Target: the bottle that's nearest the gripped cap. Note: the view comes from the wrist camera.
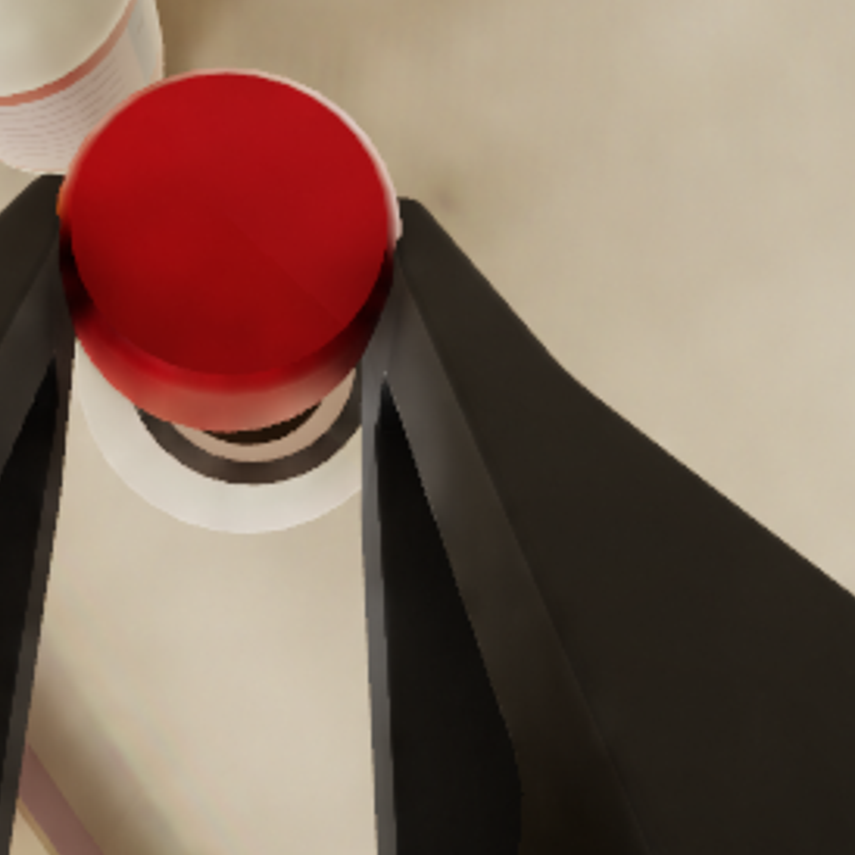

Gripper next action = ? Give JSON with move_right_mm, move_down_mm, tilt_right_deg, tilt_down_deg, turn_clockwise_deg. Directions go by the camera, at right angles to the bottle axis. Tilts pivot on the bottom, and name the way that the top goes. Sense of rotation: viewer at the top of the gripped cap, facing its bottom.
{"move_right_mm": 2.3, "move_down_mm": 6.4, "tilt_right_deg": -1, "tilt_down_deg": 12, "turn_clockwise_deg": 0}
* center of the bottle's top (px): (252, 358)
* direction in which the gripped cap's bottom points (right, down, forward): [-0.08, 0.40, 0.91]
